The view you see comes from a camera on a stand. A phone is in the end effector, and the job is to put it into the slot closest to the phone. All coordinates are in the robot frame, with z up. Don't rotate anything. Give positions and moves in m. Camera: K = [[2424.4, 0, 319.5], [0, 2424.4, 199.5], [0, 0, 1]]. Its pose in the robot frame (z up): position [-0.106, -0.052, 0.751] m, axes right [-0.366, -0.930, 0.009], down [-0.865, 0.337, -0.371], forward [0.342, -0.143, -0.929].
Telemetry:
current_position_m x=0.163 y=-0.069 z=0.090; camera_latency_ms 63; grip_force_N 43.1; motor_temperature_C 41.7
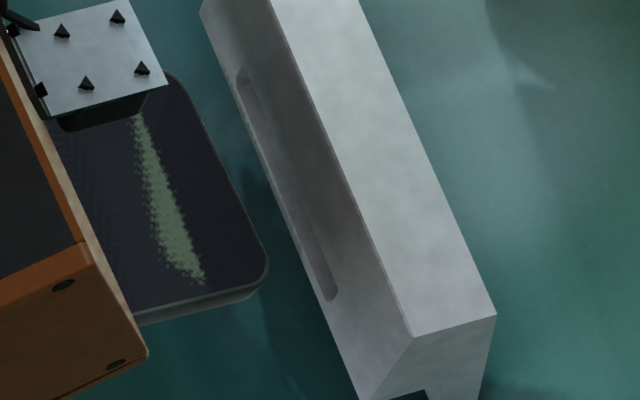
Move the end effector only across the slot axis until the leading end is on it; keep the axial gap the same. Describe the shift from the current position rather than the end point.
x=-0.009 y=-0.001 z=0.004
